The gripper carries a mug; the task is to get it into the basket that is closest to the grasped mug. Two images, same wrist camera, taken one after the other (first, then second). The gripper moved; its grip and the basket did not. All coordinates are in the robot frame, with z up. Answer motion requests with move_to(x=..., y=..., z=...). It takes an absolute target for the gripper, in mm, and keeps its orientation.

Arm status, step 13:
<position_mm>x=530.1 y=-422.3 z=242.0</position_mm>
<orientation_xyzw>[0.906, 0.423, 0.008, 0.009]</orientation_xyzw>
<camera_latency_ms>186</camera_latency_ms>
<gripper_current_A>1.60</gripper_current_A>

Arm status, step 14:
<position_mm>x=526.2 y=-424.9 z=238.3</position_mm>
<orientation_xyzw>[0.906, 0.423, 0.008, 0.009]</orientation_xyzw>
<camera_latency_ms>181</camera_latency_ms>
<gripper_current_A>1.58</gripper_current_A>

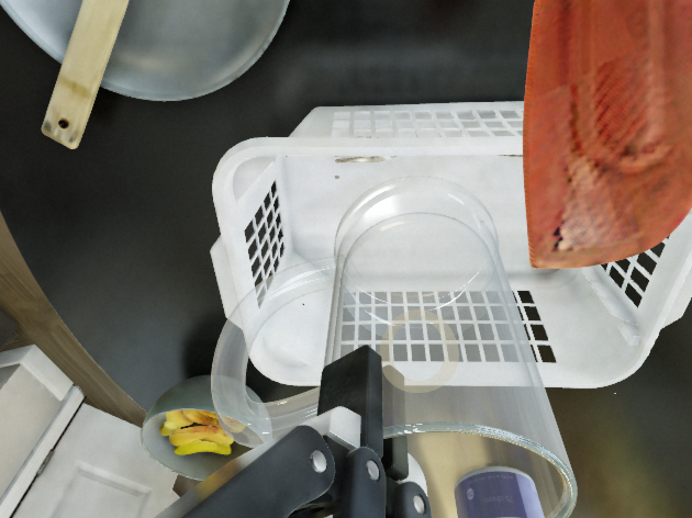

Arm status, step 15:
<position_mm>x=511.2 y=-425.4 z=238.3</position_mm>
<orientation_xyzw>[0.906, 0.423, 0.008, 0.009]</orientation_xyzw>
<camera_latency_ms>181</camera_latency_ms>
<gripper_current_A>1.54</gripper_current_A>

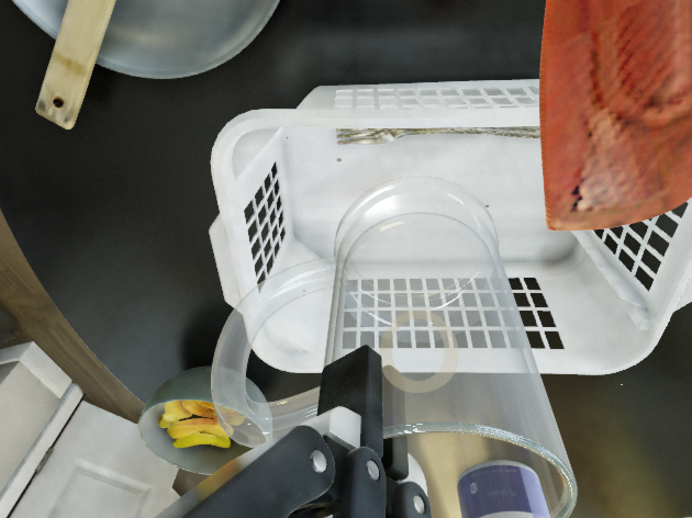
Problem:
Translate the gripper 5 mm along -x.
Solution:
move_to(x=506.2, y=-425.4, z=238.3)
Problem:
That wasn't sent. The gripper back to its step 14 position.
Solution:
move_to(x=526.2, y=-424.9, z=238.3)
